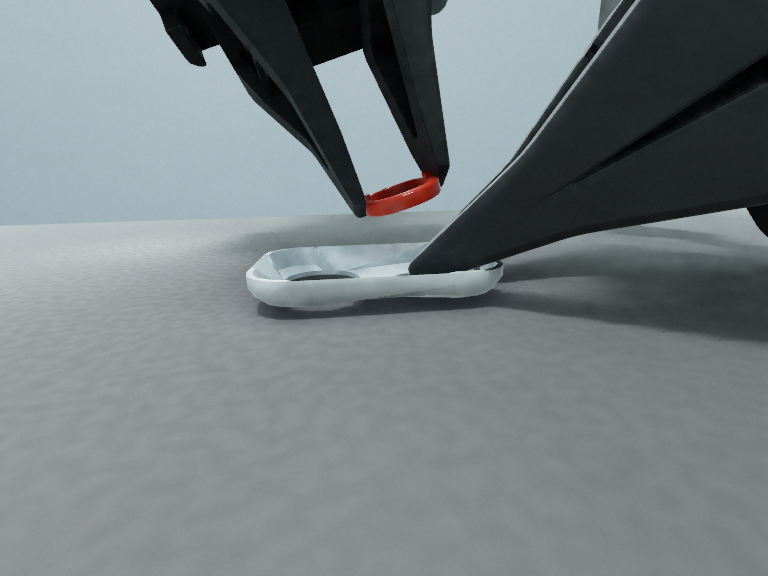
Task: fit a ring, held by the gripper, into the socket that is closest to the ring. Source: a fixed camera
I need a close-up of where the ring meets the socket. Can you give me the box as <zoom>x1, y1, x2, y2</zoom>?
<zoom>160, 70, 590, 500</zoom>
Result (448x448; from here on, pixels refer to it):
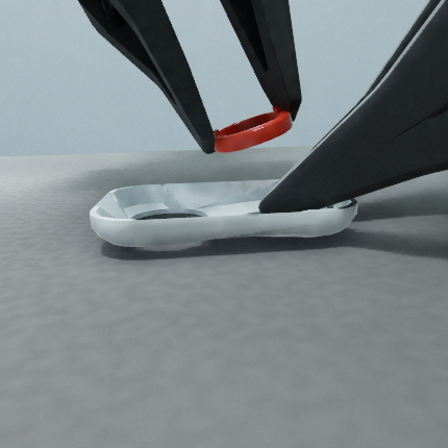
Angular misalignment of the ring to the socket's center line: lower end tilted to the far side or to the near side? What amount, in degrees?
far side, 5°
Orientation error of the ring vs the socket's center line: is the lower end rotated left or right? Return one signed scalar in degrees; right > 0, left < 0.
18
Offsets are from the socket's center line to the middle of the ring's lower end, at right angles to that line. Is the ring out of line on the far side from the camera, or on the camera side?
On the far side from the camera, 25.3 mm.
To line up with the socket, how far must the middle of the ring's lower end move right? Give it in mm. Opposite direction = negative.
-7.5
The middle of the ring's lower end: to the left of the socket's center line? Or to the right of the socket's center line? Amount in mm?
right, 7.5 mm
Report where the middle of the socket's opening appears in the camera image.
[223, 197]
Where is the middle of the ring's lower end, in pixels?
[252, 137]
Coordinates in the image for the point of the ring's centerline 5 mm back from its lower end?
[246, 120]
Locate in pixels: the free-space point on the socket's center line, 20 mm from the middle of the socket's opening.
[220, 102]
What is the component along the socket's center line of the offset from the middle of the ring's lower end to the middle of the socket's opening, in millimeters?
11.3 mm
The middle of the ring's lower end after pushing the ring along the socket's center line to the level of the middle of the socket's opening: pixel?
[252, 178]
